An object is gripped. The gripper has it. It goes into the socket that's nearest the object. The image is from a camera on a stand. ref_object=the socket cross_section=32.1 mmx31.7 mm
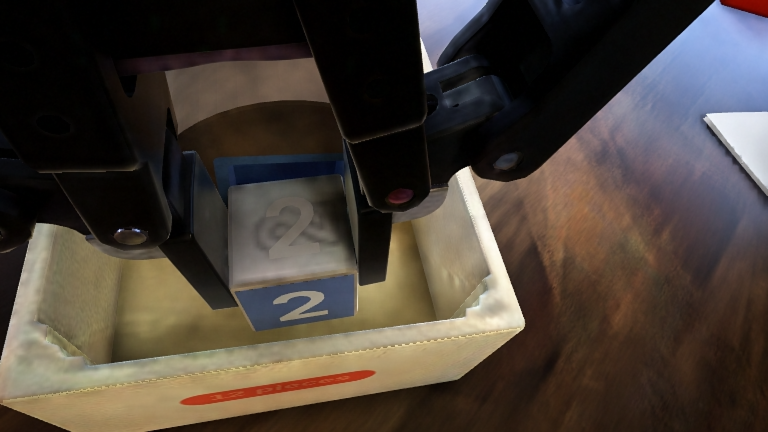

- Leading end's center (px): [291, 208]
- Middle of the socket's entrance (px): [291, 197]
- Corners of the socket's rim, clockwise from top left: [226, 164], [353, 160], [341, 223], [237, 230]
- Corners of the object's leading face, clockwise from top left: [226, 184], [341, 170], [343, 228], [248, 240]
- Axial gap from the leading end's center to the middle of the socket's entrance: 2.1 mm
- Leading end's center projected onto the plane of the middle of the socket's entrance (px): [291, 202]
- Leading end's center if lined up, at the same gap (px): [292, 203]
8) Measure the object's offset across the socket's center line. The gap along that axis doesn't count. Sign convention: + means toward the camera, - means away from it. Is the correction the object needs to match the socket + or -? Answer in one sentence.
The correction is +.
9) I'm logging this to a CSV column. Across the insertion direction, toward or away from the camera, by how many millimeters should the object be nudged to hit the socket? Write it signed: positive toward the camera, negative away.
2.4
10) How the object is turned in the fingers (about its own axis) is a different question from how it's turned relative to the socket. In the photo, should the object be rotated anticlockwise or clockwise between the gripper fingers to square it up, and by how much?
It should be rotated 1.8° anticlockwise between the fingers.
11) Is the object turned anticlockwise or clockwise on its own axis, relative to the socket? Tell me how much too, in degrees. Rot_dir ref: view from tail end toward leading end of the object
Anticlockwise, 7.1 degrees
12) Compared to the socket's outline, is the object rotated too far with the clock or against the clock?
against
